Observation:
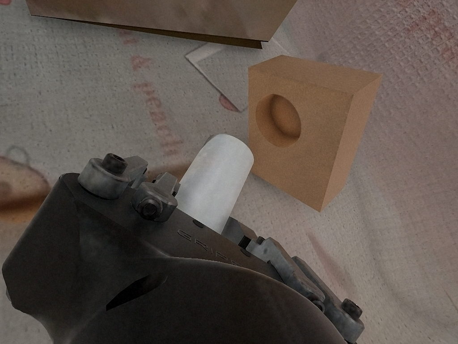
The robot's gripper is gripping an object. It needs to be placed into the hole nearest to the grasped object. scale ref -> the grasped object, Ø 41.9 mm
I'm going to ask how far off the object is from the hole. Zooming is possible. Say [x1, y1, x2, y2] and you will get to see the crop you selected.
[100, 10, 350, 260]
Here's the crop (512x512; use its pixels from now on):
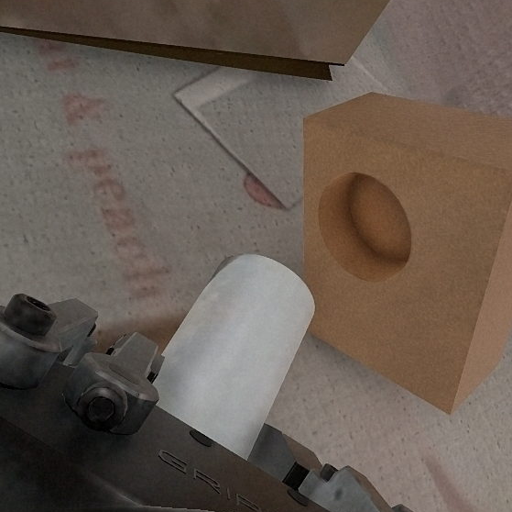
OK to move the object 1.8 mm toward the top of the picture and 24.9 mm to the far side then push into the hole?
No. That move goes the wrong way. Swing the object's rear end 24° toward the top of the picture and 8° to the far side, pivoting on its leading end. Shift the object 1.8 mm toward the top of the picture and 24.9 mm to the near side. Then slide it straight in.
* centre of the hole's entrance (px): [361, 230]
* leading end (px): [264, 293]
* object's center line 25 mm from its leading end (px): [238, 342]
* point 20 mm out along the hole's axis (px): [327, 250]
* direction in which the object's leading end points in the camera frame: [0.39, -0.75, 0.53]
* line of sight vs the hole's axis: 45°
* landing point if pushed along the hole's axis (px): [327, 255]
